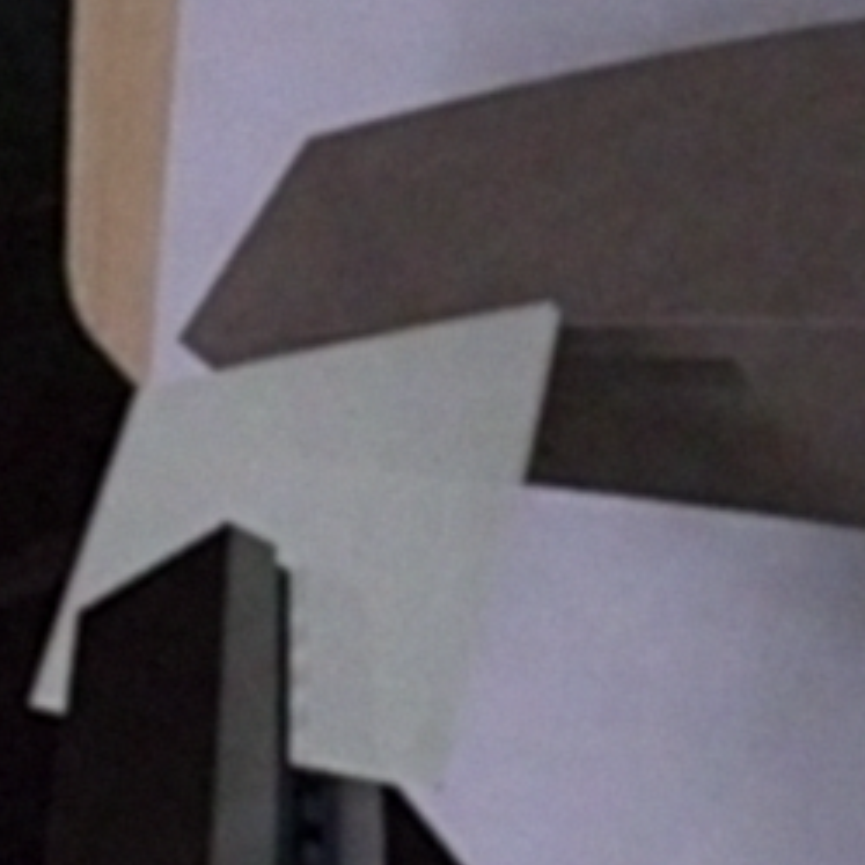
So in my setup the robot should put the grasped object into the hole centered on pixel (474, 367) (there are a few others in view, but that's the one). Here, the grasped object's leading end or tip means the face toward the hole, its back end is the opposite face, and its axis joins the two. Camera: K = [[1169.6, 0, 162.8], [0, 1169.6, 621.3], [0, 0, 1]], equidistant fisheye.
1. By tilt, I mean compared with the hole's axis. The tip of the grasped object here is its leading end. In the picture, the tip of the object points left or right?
left
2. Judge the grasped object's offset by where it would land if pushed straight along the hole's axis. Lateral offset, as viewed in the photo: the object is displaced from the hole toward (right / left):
Left
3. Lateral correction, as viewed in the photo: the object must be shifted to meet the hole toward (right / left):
Right
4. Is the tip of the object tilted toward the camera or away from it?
away
